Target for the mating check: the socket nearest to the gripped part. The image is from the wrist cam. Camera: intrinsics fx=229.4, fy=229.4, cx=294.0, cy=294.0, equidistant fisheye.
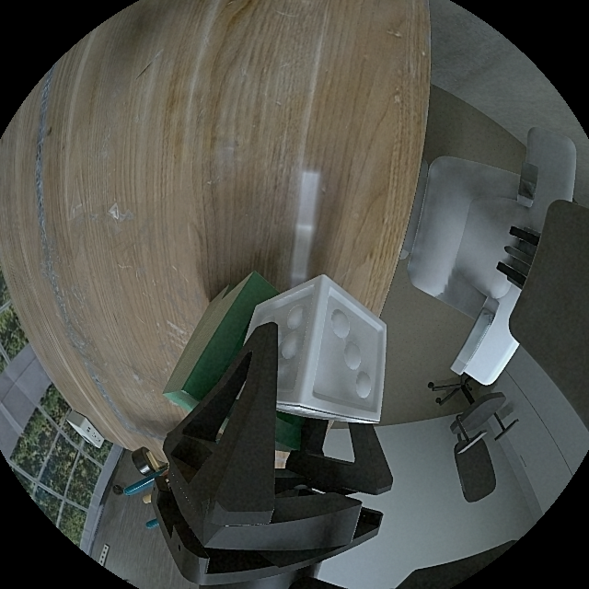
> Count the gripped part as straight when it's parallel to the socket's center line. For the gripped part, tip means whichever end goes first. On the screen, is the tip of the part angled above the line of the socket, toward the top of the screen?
Yes
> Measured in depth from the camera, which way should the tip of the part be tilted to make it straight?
Toward the camera
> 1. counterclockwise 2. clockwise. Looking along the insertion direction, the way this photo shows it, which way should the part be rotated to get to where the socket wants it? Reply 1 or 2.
2
